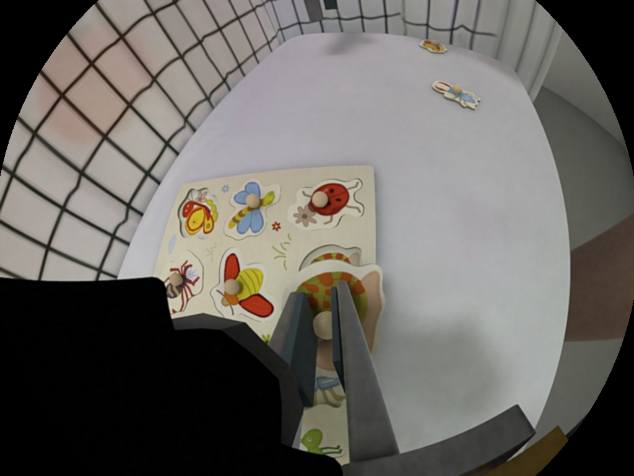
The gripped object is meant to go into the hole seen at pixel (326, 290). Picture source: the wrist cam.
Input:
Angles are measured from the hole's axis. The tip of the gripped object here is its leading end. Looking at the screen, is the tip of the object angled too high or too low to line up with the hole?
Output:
Too high

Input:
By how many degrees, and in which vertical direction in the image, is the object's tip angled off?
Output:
21.5° up

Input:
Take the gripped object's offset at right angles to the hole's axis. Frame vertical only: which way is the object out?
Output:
Toward the bottom

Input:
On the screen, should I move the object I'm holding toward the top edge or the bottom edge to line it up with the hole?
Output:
top

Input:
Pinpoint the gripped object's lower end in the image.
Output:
[328, 328]

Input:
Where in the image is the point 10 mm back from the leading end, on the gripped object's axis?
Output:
[327, 337]

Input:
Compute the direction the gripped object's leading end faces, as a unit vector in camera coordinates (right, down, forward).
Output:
[0.10, -0.01, 0.99]

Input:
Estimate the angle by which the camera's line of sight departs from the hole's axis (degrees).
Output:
11.8

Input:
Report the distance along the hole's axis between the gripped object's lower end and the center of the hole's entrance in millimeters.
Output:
Unclear from nearly end-on: roughly 41 to 58 mm. A look from the side would settle it.

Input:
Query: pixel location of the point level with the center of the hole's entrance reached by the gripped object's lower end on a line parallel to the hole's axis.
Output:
[339, 326]
